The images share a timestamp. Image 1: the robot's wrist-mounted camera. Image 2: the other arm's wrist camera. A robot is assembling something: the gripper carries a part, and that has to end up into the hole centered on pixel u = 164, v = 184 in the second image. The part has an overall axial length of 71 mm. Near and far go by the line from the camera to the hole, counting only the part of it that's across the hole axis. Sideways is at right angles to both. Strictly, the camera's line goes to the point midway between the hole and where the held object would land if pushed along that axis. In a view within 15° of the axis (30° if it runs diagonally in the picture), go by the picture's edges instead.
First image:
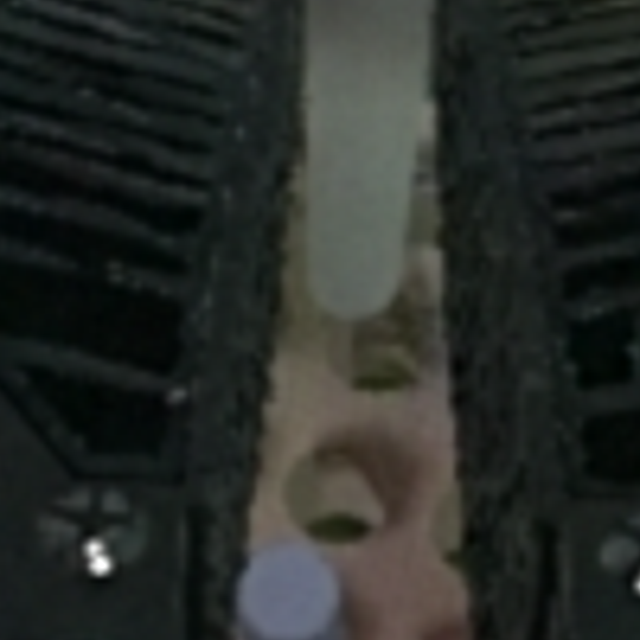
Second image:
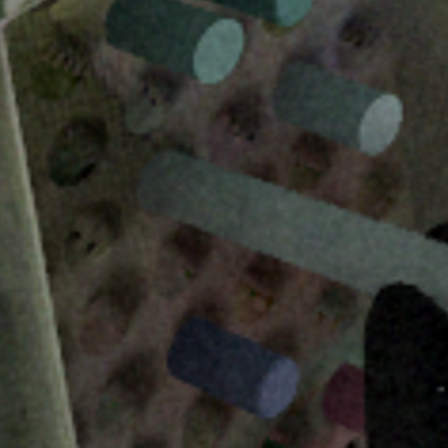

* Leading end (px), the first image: x=352, y=277
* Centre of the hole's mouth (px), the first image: x=376, y=344
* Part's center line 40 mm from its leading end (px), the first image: x=366, y=60
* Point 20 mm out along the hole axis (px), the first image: x=376, y=253
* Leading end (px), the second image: x=157, y=178
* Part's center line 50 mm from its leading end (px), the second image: x=421, y=273
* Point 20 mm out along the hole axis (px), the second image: x=260, y=224
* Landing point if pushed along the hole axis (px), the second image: x=142, y=171
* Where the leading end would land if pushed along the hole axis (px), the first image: x=352, y=290
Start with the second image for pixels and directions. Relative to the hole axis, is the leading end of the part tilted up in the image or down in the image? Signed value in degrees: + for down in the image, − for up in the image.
+2
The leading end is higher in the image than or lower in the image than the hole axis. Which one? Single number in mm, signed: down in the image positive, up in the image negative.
-0.4
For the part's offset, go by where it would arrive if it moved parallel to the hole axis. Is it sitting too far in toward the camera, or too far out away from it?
Too far in toward the camera
